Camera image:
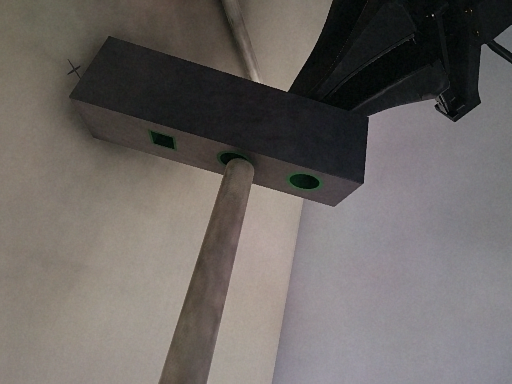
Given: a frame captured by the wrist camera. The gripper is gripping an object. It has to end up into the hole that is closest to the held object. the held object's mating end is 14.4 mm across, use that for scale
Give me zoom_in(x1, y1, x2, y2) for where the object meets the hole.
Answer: zoom_in(170, 130, 300, 260)
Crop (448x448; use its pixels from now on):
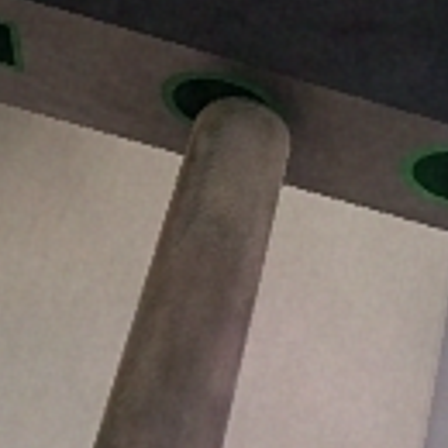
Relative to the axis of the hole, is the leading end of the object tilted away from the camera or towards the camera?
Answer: Away
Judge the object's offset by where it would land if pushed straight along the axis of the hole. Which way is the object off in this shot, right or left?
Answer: It's off to the right.
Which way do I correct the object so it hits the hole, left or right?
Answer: left
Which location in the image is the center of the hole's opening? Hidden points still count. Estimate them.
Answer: x=223, y=108
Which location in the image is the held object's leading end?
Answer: x=245, y=124
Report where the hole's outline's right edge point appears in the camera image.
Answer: x=273, y=123
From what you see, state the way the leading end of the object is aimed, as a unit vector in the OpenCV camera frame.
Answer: [0.16, -0.77, 0.62]
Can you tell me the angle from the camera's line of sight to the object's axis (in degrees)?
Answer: 47.2 degrees
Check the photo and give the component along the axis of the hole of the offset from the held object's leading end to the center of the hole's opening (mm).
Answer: 1.3 mm
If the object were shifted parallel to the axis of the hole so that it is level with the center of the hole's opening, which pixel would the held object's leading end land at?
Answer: x=247, y=116
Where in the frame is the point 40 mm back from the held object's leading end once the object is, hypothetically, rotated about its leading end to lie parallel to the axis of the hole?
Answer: x=171, y=382
